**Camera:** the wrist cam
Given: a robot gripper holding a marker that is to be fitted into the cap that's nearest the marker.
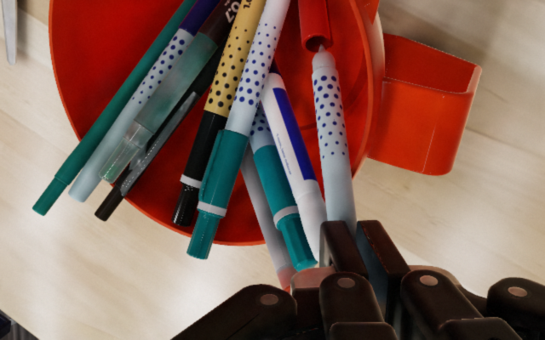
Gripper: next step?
Shift the marker 1.7 mm left. Then slide it straight in.
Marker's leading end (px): (321, 44)
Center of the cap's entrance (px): (317, 44)
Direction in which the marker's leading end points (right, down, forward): [-0.05, -0.88, 0.48]
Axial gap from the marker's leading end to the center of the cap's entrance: 0.9 mm
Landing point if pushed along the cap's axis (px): (321, 43)
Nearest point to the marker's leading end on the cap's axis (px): (317, 45)
